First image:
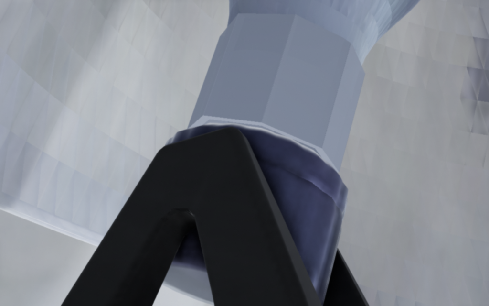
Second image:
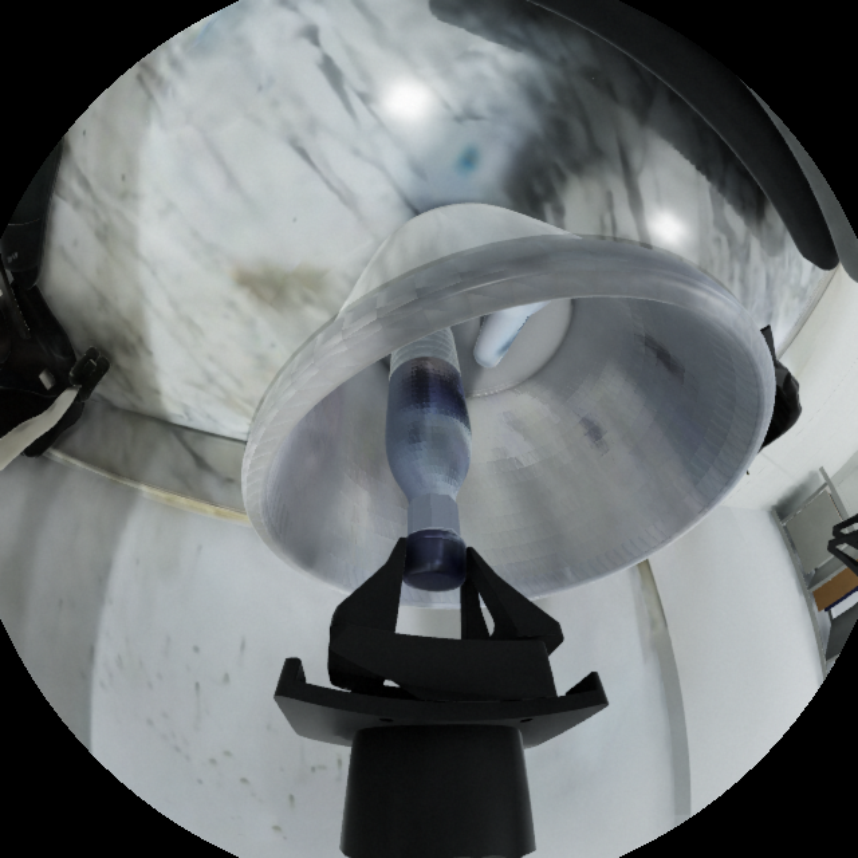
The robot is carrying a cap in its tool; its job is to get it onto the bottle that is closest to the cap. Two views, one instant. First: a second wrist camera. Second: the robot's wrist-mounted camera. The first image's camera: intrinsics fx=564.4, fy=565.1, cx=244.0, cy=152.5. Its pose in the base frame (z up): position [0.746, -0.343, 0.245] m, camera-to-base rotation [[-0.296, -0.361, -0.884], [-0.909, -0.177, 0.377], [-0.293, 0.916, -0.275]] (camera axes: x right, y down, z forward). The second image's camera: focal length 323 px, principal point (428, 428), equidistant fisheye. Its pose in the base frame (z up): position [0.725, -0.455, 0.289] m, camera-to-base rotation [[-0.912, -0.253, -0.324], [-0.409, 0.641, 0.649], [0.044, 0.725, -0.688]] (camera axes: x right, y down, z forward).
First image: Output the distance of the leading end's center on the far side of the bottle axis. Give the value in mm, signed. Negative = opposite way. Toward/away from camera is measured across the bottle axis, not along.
0.2
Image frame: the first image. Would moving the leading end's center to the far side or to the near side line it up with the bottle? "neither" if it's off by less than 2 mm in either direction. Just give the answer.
neither
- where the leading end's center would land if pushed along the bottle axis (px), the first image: (262, 151)
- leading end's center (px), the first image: (258, 166)
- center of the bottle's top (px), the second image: (434, 537)
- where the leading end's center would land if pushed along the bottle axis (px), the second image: (434, 537)
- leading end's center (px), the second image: (434, 543)
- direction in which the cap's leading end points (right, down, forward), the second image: [0.06, -0.64, 0.77]
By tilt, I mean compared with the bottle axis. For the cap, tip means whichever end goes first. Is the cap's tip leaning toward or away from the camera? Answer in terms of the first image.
It's leaning away from the camera.
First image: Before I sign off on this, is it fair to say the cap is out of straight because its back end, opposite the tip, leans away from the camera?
No
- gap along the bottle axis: 3.2 mm
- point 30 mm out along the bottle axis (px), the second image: (437, 589)
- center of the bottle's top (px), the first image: (262, 150)
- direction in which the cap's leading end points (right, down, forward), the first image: [0.28, -0.86, 0.42]
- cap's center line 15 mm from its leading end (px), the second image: (433, 567)
